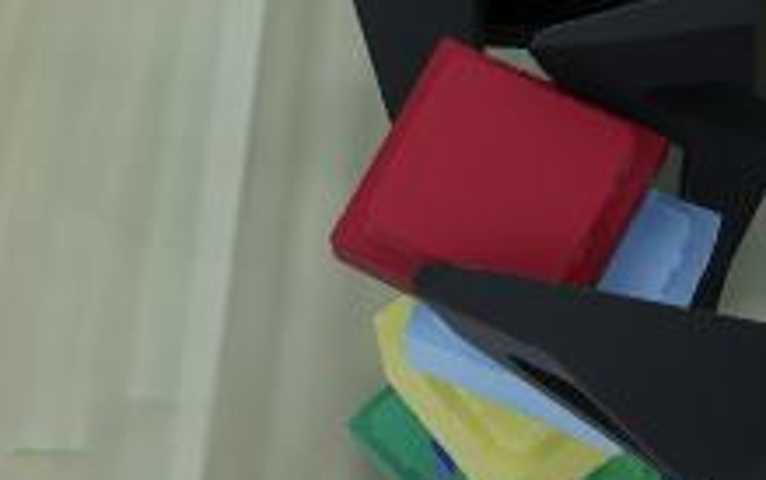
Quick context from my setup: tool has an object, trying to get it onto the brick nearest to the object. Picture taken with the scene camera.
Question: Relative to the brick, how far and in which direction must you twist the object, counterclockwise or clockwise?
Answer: Twist it 4.0° counterclockwise.
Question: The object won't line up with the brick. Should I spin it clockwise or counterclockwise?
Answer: Spin it 4.0° counterclockwise.
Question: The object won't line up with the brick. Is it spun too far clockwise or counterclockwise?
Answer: It's spun 4.0° too far clockwise.
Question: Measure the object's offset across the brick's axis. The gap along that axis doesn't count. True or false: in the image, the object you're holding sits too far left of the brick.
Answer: True
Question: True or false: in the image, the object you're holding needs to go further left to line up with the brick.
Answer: False
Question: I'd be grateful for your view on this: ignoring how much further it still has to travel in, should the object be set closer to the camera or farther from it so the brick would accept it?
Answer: closer
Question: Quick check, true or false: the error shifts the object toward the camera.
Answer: False
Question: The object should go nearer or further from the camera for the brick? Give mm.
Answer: Nearer, 6.3 mm.
